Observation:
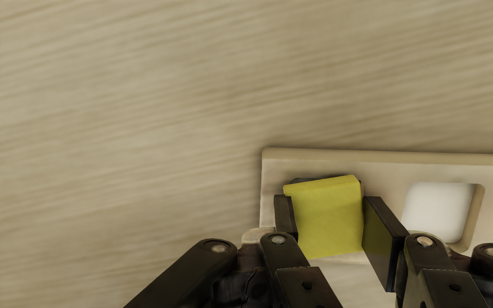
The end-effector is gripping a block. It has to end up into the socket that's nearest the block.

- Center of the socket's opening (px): (324, 214)
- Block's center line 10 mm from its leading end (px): (326, 222)
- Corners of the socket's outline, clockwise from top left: (289, 177), (366, 180), (356, 249), (284, 246)
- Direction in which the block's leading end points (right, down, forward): [0.01, -0.24, 0.97]
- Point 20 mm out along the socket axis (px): (330, 240)
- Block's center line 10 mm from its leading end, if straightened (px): (325, 225)
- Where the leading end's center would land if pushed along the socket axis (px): (320, 205)

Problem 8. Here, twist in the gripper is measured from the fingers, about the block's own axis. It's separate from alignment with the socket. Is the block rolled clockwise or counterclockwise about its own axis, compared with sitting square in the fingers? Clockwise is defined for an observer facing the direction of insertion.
Counterclockwise

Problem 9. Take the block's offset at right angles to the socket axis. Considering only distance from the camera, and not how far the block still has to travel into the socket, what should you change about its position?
Move it farther from the camera

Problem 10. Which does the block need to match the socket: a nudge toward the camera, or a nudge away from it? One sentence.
It needs a nudge away from the camera.

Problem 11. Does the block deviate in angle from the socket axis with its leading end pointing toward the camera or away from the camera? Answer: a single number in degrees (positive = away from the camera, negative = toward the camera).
8

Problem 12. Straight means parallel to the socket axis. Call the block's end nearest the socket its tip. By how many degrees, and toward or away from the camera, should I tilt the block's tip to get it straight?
8 degrees, toward the camera.

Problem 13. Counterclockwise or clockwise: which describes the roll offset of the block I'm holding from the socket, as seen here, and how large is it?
Counterclockwise, 11°.

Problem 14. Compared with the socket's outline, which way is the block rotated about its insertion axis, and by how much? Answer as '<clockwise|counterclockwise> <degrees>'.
counterclockwise 11

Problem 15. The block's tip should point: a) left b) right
b
